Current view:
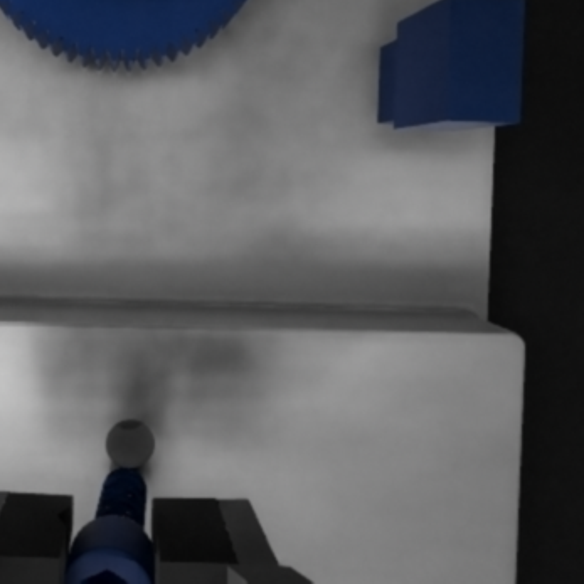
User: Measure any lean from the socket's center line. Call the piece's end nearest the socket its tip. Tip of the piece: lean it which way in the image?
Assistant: Left

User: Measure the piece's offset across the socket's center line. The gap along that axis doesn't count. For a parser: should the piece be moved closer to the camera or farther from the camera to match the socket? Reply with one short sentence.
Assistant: It should be moved closer to the camera.

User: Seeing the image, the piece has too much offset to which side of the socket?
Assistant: The left

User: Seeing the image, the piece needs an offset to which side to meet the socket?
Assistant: The right

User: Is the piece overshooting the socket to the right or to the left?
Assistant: left

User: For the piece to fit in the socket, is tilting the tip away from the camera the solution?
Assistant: No

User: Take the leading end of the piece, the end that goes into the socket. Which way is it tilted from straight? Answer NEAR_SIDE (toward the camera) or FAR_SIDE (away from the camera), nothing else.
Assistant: FAR_SIDE

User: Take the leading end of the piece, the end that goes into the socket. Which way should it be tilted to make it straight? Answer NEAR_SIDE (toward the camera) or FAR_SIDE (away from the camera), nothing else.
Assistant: NEAR_SIDE
